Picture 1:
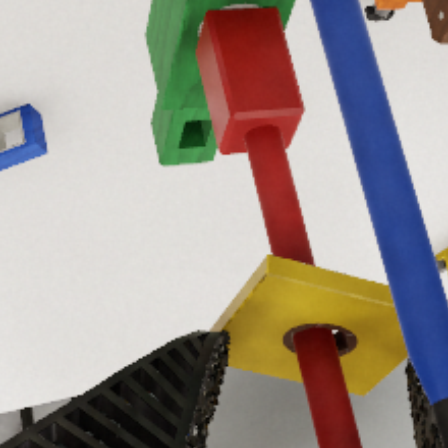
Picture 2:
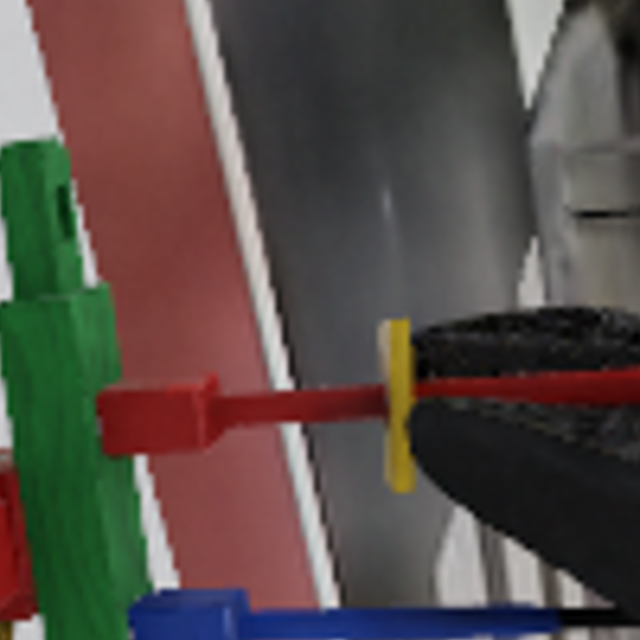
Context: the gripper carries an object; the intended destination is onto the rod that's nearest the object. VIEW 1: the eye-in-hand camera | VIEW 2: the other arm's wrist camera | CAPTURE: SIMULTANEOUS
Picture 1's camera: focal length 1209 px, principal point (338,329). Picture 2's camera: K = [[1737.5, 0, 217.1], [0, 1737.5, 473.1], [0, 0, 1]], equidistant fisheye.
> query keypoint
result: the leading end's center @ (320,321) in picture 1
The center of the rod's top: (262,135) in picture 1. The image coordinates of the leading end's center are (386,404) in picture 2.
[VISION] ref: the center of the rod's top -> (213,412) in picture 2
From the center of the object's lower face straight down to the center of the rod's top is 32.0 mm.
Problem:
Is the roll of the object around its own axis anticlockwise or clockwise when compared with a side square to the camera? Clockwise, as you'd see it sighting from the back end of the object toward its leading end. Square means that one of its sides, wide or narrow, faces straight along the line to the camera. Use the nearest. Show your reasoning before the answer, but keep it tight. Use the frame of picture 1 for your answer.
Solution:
Across its leading end, its midline runs from (231,299) to (404,341)
Square to the camera, that would run from (225,318) to (415,324)
So it's rolled about 23° clockwise
Answer: Clockwise
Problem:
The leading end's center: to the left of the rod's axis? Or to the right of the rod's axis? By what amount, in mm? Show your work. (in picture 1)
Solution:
Leading end at (320,321), rod at (262,135)
Gap along the axis ≈ 32.0 mm
Pushed straight on, it lands at (272,134)
Its miss has a component of 10.3 px to the right
Scale that way ≈ 6.41 px/mm
Offset = 10.3 / 6.41 = 1.6 mm
Answer: Right, 1.6 mm
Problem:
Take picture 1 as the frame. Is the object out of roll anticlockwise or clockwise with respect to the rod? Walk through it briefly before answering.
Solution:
Across its leading end, its midline runs from (231,299) to (404,341)
Matched to the rod, that would run from (226,308) to (411,333)
So it's rolled about 11° clockwise
Answer: Clockwise
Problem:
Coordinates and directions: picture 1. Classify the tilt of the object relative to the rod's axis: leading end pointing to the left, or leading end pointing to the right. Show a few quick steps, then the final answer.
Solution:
Leading end at (320,321)
10 mm back along its center line: (318,381)
If it were straight, that would be at (336,384)
The difference has a component of 16.8 px to the left
At about 6.93 px/mm, that's 16.8 / 6.93 = 2.4 mm
Its back end leans asin(2.4 / 10) = 14° that way, so its leading end points to the right
Answer: Right
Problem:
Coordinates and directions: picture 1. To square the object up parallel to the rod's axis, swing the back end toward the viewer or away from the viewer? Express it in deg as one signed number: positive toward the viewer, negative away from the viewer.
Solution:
-11
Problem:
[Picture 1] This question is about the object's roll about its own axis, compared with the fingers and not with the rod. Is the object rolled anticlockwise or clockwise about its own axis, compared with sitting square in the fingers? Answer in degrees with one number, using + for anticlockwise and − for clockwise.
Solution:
-19
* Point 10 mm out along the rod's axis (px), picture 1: (276,191)
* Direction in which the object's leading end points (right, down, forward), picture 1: [0.02, -0.88, 0.48]
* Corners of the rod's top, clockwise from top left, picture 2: (197,386), (219,371), (228,437), (206,454)
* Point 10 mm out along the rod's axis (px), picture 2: (267,409)
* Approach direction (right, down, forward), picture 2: [-0.94, 0.05, 0.34]
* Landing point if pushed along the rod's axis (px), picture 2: (210,415)
